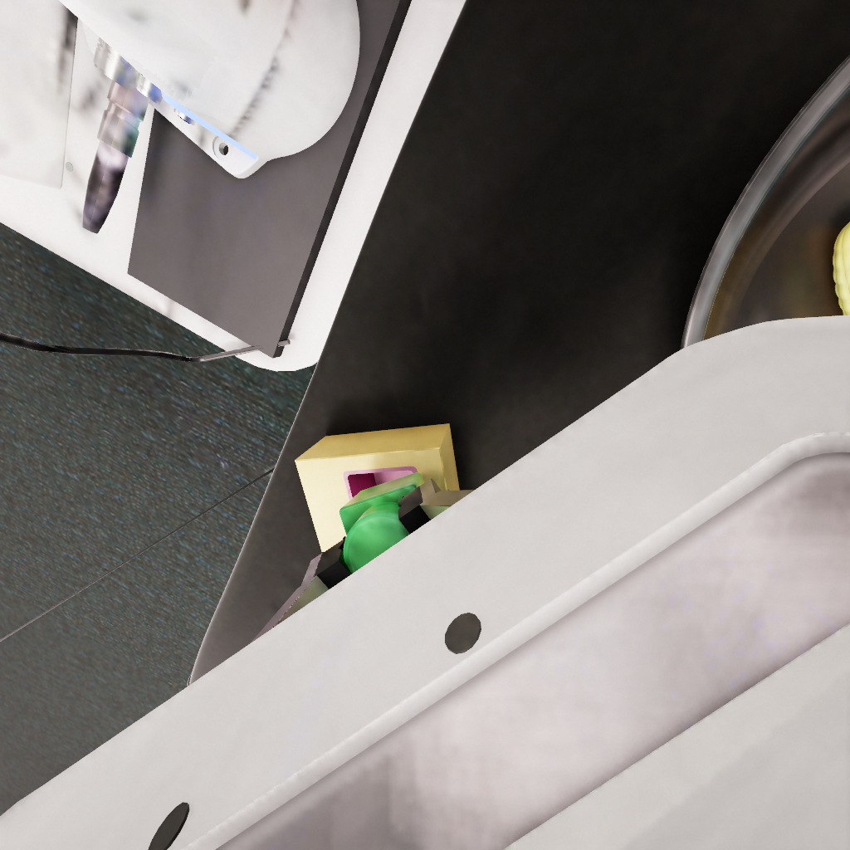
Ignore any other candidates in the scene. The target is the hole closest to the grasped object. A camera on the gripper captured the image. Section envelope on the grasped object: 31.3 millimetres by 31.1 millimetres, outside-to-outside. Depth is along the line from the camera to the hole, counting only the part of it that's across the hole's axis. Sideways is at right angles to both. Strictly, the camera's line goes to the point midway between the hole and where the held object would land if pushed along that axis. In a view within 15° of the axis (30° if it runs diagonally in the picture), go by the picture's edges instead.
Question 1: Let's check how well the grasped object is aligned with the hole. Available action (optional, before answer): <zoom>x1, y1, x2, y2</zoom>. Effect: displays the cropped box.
<zoom>250, 390, 520, 660</zoom>
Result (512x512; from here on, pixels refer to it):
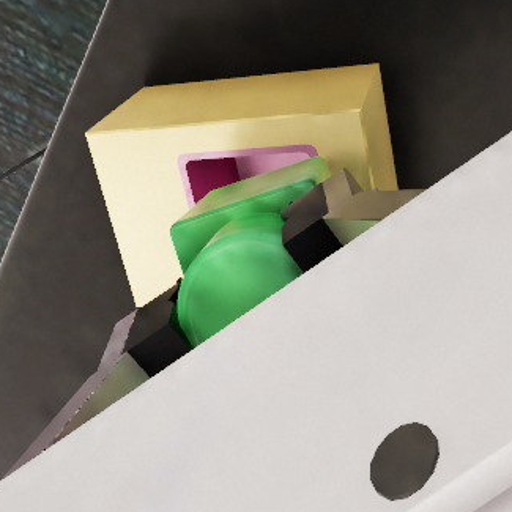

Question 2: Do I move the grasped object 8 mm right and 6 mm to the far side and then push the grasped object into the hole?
No. That move goes the wrong way. Tilt the grasped object's rear end 21° to the far side, pivoting on its leading end. Twist it 11° clockwise, as seen from its rear end. Shift the grasped object 8 mm left and 6 mm to the far side. Then guide it straight in.

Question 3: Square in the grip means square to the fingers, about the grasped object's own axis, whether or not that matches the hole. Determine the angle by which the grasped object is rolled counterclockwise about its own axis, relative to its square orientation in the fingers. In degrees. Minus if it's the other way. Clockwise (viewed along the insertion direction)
-16
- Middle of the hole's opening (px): (258,215)
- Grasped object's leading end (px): (284,231)
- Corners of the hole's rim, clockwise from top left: (183,160), (309,151), (332,269), (212,273)
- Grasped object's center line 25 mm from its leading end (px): (271,260)
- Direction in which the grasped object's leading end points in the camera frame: [0.04, 0.01, 1.00]
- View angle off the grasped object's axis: 15°
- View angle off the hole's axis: 35°
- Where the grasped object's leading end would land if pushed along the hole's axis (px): (293,213)
